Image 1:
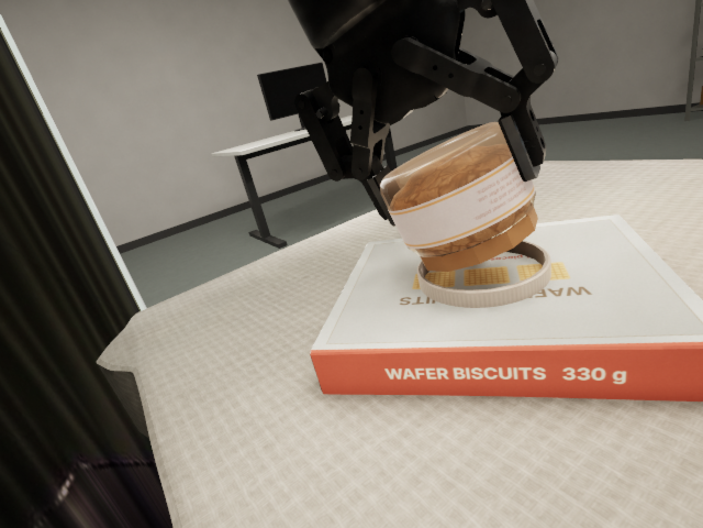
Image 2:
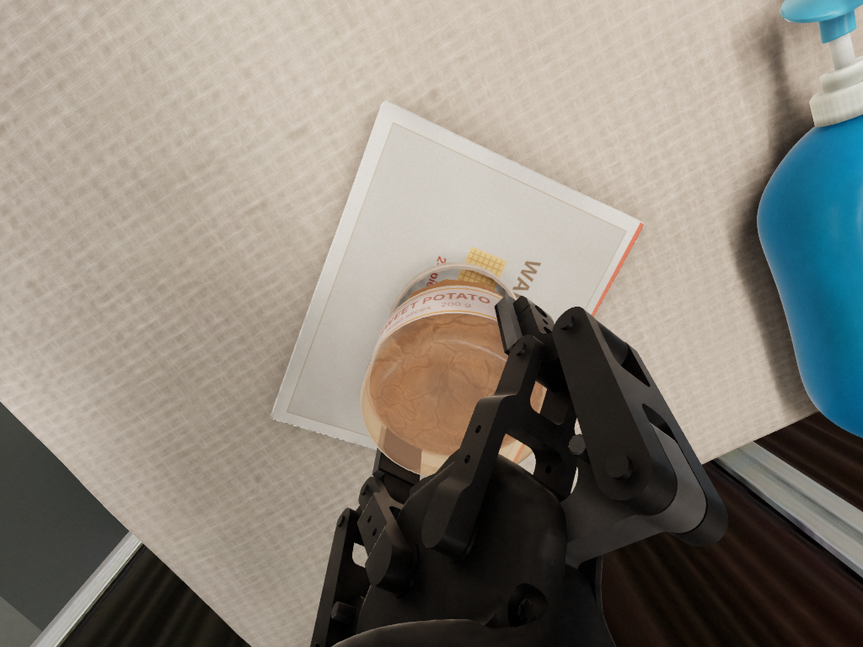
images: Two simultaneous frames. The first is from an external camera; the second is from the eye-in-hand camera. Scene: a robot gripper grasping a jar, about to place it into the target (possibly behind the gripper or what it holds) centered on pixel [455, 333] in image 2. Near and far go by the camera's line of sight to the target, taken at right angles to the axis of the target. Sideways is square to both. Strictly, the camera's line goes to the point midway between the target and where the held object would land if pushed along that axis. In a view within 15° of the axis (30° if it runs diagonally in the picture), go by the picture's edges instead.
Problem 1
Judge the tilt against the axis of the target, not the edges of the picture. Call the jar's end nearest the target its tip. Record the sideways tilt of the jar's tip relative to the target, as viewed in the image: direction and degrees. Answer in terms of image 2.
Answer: Right, 12°
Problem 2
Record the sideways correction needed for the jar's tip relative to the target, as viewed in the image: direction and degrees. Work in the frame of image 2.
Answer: Left, 12°
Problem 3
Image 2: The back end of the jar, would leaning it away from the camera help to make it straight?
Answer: No
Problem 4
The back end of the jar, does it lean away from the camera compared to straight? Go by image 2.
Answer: Yes
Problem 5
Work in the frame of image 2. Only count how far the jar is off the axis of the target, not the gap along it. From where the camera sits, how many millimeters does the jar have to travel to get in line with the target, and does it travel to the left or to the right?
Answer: 1.0 mm, to the right
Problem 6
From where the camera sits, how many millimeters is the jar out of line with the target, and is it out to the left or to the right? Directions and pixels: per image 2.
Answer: 1.0 mm, to the left
